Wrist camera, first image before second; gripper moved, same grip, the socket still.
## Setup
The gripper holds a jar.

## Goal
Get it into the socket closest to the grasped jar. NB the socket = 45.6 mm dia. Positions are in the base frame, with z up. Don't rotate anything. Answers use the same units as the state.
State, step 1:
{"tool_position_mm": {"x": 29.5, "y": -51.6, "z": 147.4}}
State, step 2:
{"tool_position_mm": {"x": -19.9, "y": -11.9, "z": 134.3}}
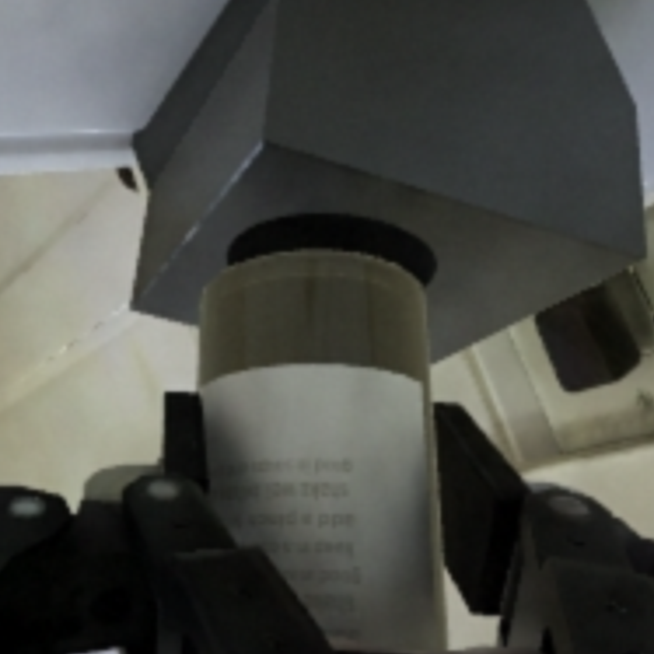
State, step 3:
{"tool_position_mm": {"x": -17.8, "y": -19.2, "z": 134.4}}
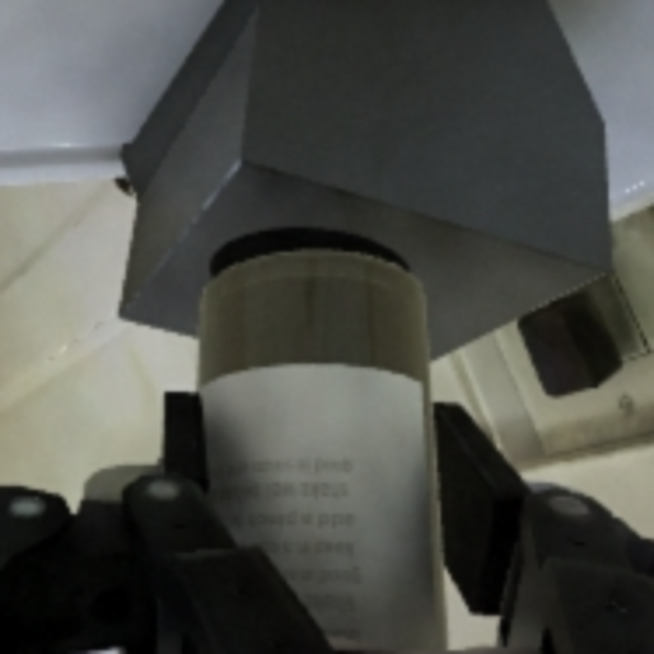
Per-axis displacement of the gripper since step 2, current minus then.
{"x": 2.1, "y": -7.3, "z": 0.1}

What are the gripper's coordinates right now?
{"x": -17.8, "y": -19.2, "z": 134.4}
